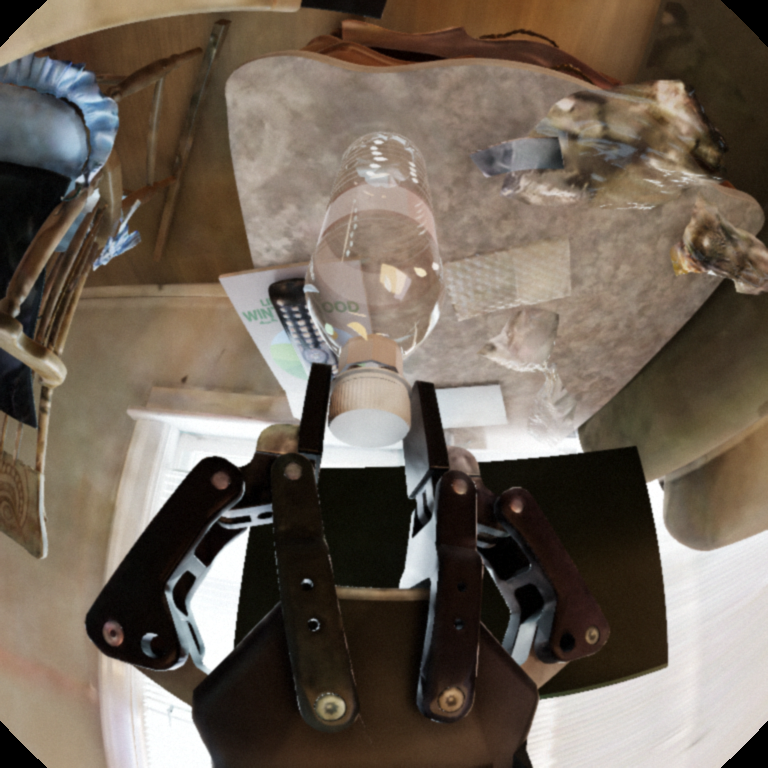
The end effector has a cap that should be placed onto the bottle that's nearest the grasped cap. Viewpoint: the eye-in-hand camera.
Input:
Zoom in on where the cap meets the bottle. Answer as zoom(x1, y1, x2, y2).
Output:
zoom(300, 330, 420, 450)
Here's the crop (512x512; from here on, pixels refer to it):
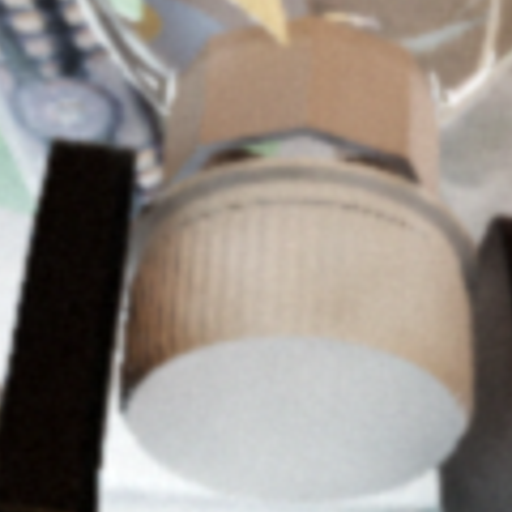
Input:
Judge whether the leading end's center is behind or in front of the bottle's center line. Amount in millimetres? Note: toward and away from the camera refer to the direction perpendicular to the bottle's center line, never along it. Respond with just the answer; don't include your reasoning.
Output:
in front, 0.1 mm
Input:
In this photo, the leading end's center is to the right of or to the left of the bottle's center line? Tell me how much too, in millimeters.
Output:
right, 0.3 mm
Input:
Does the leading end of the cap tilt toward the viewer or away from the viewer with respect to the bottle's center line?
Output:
away
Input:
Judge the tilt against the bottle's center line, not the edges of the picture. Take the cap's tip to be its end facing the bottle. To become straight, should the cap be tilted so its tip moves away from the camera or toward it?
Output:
It should be tilted so its tip moves toward the camera.
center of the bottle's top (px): (298, 207)
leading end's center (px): (299, 269)
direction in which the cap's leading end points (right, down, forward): [0.00, -0.79, 0.61]
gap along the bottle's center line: 6.3 mm
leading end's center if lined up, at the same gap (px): (295, 269)
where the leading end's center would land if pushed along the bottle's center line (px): (302, 207)
